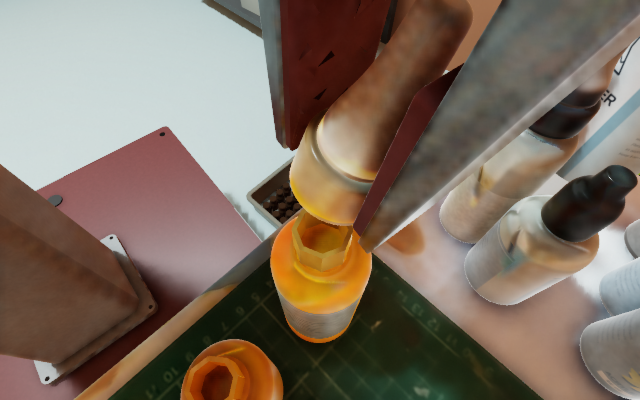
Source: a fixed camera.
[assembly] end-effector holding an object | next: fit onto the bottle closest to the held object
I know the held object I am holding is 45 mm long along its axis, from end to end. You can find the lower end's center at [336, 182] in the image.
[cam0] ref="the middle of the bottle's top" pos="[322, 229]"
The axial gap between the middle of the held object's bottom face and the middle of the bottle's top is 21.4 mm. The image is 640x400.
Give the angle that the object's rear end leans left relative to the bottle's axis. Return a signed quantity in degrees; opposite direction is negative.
-15.5

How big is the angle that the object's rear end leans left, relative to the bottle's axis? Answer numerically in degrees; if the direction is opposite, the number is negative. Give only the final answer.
-15.5
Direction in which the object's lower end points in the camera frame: [-0.28, 0.48, 0.84]
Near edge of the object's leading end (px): [333, 225]
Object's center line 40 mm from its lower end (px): [428, 31]
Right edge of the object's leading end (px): [380, 192]

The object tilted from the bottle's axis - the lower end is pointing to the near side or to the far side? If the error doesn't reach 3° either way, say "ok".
ok

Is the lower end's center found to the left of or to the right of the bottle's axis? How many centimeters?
Right, 0.28 cm

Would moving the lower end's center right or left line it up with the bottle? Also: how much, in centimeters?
Left, 0.28 cm
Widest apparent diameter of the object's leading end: 96 px
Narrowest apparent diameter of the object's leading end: 76 px
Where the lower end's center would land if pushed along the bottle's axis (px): [332, 224]
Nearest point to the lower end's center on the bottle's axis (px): [324, 188]
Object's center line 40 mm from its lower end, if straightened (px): [351, 14]

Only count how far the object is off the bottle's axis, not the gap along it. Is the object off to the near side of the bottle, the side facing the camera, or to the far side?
far

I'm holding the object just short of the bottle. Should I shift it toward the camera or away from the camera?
I should shift it toward the camera.
